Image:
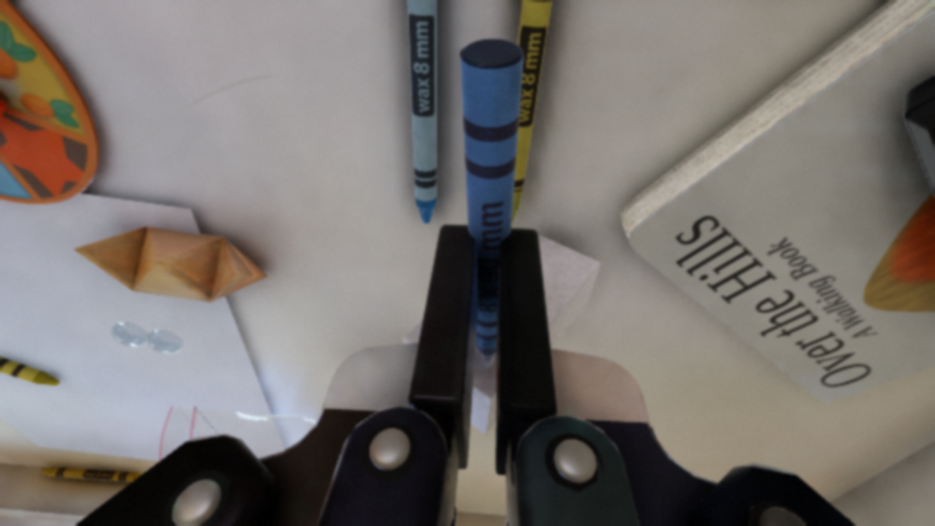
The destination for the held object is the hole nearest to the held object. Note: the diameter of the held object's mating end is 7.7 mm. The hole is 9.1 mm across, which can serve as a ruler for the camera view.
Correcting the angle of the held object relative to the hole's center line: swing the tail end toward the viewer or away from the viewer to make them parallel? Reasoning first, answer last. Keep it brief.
If it were straight, the held object would be seen about 36° from end-on
It's seen about 25° from end-on
Its tail end leans 36 - 25 = 11° toward the viewer, so its leading end points away from the viewer
=> away
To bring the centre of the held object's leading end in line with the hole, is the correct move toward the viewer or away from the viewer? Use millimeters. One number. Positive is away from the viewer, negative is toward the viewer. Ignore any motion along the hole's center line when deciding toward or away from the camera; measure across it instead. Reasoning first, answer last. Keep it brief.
Leading end at [487, 357], hole at [479, 356]
Gap along the axis ≈ 0.2 mm
Pushed straight in, it lands at [487, 358]
Its miss has a component of 0.8 px toward the viewer
Scale that way ≈ 2.86 px/mm
Offset = 0.8 / 2.86 = 0.3 mm
=> 0.3
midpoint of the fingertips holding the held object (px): [489, 263]
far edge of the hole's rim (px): [481, 343]
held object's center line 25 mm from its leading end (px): [488, 311]
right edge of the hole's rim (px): [495, 358]
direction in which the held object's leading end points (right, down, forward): [0.03, 0.62, 0.78]
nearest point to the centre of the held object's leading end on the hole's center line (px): [479, 355]
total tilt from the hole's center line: 11 deg
